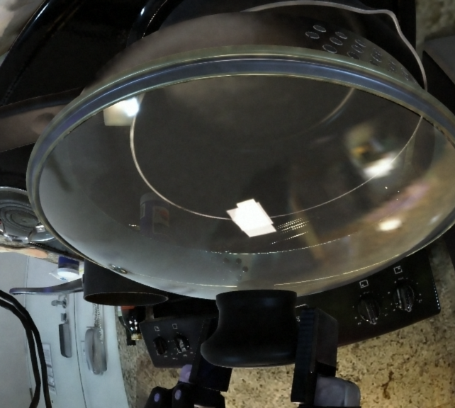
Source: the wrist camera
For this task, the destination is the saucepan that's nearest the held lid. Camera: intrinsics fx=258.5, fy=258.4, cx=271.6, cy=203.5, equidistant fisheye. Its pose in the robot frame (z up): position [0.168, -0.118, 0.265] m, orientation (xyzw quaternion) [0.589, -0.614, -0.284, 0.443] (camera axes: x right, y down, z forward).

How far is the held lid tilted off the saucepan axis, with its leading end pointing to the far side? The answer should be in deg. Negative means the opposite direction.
2
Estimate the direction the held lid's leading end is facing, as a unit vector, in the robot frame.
[0.00, -0.15, -0.99]
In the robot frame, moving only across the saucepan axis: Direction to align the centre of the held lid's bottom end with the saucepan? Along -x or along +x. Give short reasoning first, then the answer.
Move right ≈ 29.9 mm, along [0.24, -0.97, 0.00]
Move to the far side ≈ 18.6 mm, along [-0.97, -0.24, 0.00]
x: 29.9 × 0.24 + 18.6 × -0.97 = -10.9 mm
Answer: -x
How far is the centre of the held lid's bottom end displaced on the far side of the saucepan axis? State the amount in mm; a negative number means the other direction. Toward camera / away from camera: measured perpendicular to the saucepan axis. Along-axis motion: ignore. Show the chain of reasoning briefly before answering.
Leading end at (252, 198), saucepan at (291, 150)
Gap along the axis ≈ 38.5 mm
Pushed straight in, it lands at (242, 145)
Its miss has a component of 17.9 px to the near side
Scale that way ≈ 0.96 px/mm
Offset = 17.9 / 0.96 = 18.6 mm
Answer: -18.6
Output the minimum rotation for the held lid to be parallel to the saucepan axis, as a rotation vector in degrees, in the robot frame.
[9, 0, 0]
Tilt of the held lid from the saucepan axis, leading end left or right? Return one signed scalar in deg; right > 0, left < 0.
9
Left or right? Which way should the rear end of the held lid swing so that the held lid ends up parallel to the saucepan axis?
right
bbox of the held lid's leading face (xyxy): [67, 13, 436, 252]
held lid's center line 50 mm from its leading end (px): (256, 292)
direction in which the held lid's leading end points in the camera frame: [-0.06, -0.88, 0.47]
